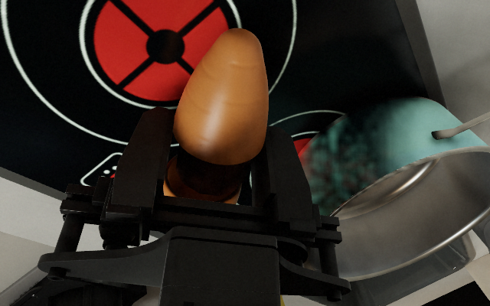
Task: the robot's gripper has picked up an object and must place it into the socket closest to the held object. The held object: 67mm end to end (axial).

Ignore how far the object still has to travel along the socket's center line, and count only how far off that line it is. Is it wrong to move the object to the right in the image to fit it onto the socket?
Yes

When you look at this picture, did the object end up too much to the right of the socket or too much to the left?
right

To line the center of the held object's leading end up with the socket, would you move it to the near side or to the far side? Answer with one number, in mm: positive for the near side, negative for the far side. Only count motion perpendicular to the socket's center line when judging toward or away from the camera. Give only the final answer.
-2.4

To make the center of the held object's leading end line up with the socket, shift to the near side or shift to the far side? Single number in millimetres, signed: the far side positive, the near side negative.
2.4

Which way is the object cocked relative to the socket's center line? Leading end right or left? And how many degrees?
Left, 4.9°

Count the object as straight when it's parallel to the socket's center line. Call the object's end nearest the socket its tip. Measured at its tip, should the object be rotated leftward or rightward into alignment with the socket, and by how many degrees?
Rightward, 4.9°

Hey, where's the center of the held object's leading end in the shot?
(210, 168)

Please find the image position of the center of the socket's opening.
(203, 174)

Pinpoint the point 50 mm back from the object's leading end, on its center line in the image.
(233, 74)

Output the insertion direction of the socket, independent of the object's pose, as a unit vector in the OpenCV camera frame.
[-0.14, 0.72, 0.68]

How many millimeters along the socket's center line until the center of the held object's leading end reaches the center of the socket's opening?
7.3 mm

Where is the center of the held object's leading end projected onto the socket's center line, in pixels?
(204, 164)

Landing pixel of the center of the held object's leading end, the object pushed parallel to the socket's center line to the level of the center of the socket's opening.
(209, 179)
